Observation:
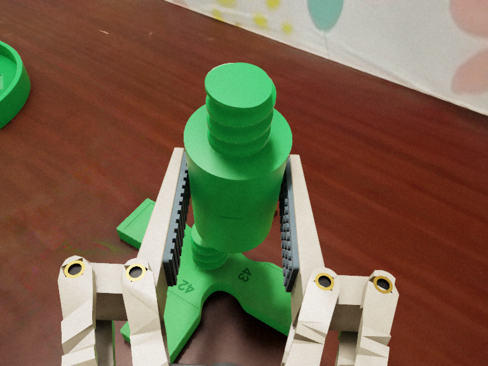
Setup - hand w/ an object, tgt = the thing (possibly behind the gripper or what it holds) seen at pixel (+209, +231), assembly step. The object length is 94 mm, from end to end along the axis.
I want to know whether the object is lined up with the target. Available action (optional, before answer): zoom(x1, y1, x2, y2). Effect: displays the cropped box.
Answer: zoom(120, 60, 330, 270)
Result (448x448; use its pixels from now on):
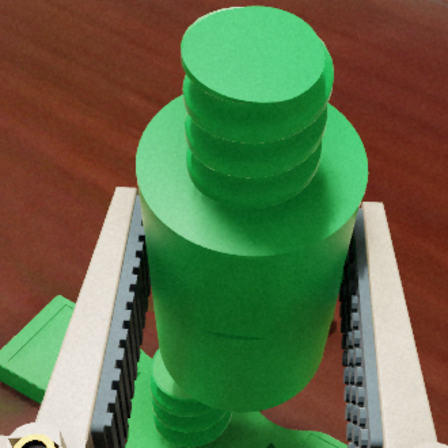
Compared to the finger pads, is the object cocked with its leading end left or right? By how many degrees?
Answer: 0°
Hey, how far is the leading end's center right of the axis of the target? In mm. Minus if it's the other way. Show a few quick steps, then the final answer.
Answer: Leading end at [242, 334], target at [190, 365]
Gap along the axis ≈ 21.1 mm
Pushed straight on, it lands at [240, 381]
Its miss has a component of 50.1 px right
Scale that way ≈ 3.64 px/mm
Offset = 50.1 / 3.64 = 13.8 mm
Answer: +13.8
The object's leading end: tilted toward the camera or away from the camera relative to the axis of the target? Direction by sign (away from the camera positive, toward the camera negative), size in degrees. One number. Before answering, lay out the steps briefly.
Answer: Leading end at [242, 334]
50 mm back along its center line: [249, 216]
If it were straight, that would be at [248, 186]
The difference has a component of 27.5 px toward the camera
At about 3.34 px/mm, that's 27.5 / 3.34 = 8.2 mm
Its rear end leans asin(8.2 / 50) = 9° that way, so its leading end points away from the camera
Answer: +9
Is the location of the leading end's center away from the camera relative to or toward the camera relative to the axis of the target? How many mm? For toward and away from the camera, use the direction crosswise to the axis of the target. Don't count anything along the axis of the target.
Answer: toward, 5.6 mm
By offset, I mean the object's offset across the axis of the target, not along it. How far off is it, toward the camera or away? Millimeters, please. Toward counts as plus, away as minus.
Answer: +5.6 mm
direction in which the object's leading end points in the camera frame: [-0.05, 0.55, 0.83]
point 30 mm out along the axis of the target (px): [187, 295]
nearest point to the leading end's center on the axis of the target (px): [188, 317]
